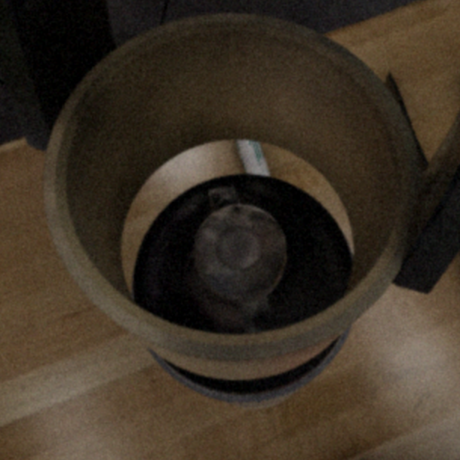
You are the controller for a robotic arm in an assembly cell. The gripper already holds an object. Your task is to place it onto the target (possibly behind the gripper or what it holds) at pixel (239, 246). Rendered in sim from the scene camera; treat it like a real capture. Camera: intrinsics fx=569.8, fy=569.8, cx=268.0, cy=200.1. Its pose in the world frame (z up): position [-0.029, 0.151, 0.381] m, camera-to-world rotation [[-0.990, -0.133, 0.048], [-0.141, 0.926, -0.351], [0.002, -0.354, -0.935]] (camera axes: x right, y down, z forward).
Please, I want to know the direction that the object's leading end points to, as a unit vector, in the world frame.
[0.04, 0.01, -1.00]

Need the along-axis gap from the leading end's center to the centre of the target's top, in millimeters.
5 mm

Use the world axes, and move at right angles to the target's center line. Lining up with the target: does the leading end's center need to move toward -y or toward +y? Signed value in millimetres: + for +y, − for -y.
-1

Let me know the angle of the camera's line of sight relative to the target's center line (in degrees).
16.4 degrees

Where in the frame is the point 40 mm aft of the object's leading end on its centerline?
(237, 179)

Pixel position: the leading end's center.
(238, 243)

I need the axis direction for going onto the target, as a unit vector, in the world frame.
[0.00, 0.00, -1.00]

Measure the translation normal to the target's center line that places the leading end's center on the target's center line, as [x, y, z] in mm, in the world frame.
[0.1, -0.7, 0.0]

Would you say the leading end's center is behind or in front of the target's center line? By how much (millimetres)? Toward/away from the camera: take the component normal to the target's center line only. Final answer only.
In front, 1 mm

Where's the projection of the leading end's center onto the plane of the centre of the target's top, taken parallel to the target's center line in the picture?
(239, 248)

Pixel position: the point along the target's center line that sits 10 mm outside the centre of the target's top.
(237, 234)

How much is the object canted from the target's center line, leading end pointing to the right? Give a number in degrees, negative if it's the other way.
-2.4

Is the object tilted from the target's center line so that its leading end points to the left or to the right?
Left
